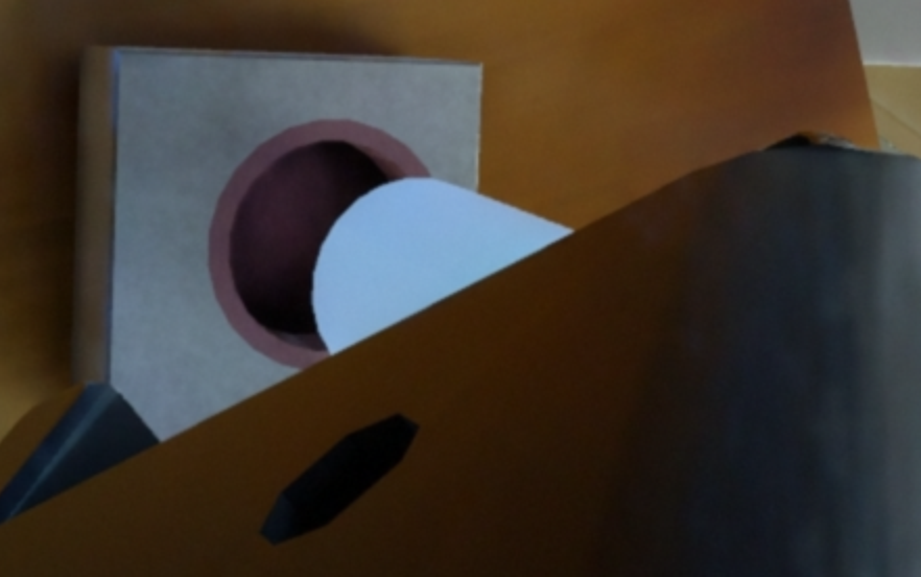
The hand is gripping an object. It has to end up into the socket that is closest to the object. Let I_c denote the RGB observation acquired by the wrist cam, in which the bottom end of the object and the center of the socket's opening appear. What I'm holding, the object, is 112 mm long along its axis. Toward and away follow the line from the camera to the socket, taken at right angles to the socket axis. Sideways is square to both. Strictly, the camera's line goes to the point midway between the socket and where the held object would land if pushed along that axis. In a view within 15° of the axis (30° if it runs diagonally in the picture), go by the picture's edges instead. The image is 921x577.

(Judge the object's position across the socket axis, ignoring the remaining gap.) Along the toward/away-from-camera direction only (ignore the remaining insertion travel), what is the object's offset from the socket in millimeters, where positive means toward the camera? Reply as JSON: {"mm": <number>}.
{"mm": -5}
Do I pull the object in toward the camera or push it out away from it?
Pull it in toward the camera, 5 mm.
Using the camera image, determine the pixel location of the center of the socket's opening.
[331, 245]
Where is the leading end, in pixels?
[411, 283]
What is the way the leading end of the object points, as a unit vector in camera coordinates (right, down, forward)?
[-0.47, -0.08, 0.88]
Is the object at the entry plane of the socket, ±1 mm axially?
no
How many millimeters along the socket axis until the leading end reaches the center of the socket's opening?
21 mm
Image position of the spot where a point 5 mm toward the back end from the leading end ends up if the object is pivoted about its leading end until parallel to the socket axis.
[424, 289]
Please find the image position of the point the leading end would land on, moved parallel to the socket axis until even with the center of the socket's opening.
[365, 261]
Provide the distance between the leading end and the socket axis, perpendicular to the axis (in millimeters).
5
